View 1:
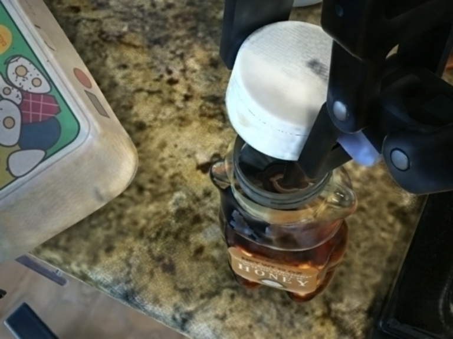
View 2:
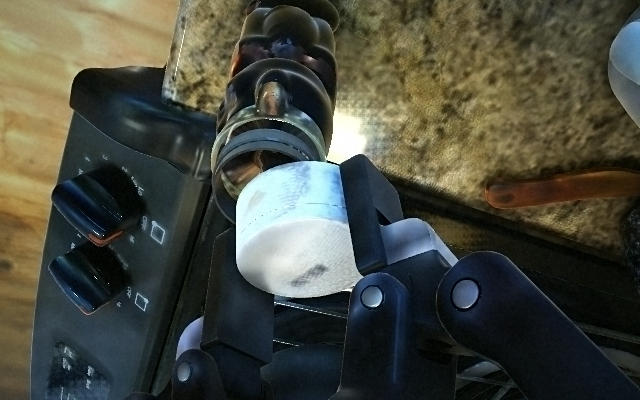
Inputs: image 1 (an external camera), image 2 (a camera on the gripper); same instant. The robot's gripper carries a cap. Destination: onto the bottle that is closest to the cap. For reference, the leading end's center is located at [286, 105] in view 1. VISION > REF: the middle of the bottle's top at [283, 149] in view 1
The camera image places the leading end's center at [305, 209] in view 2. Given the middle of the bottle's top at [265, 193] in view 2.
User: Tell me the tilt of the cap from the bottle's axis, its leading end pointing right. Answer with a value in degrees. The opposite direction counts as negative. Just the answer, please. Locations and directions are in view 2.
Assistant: -5
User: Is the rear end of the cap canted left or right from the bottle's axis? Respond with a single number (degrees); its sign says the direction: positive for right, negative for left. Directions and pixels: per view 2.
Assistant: 5
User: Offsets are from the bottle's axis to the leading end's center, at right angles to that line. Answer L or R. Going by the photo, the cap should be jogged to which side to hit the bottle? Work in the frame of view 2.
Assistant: L
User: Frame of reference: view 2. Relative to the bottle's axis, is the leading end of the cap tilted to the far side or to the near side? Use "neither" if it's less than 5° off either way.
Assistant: near side
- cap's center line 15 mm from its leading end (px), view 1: [298, 78]
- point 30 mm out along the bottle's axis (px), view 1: [283, 103]
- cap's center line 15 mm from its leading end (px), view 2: [308, 250]
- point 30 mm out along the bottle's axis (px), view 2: [256, 260]
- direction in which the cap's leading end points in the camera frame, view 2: [-0.08, -0.75, 0.66]
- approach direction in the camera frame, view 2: [-0.01, -0.59, 0.81]
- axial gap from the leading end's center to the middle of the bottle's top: 8 mm
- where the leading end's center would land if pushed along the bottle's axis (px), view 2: [305, 194]
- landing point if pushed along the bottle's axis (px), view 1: [286, 117]
